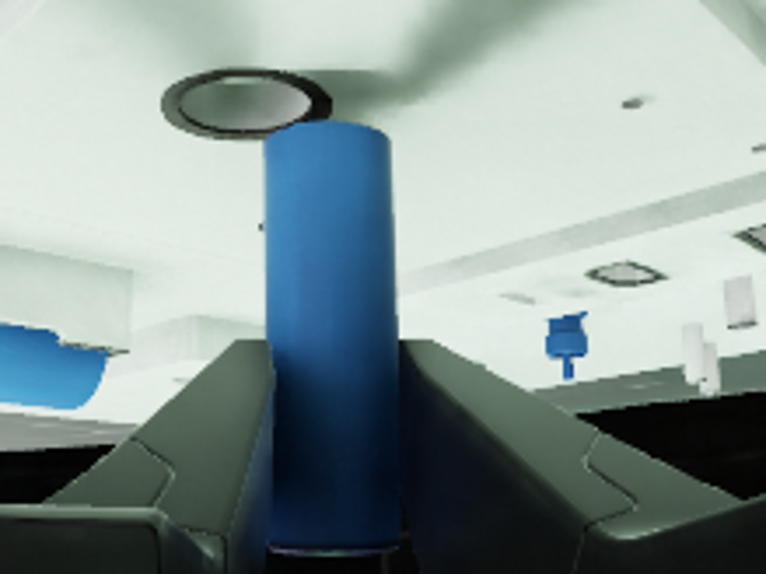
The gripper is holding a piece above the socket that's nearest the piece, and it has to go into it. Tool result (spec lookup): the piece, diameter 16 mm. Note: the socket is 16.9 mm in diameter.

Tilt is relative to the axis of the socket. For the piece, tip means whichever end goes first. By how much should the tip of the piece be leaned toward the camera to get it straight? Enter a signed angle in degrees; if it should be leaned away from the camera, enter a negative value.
-5°
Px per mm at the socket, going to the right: 7.7
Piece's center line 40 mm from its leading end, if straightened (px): (336, 468)
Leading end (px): (326, 141)
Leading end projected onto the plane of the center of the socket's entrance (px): (324, 96)
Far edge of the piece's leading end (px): (324, 160)
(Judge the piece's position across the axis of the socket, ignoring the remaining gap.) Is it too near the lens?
Yes
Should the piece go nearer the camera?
No
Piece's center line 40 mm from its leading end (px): (332, 469)
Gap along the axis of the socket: 6.1 mm
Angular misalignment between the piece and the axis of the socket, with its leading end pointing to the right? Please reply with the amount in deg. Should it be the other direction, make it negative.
0
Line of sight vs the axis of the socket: 64°
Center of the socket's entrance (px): (244, 108)
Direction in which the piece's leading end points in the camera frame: [0.00, -0.99, 0.15]
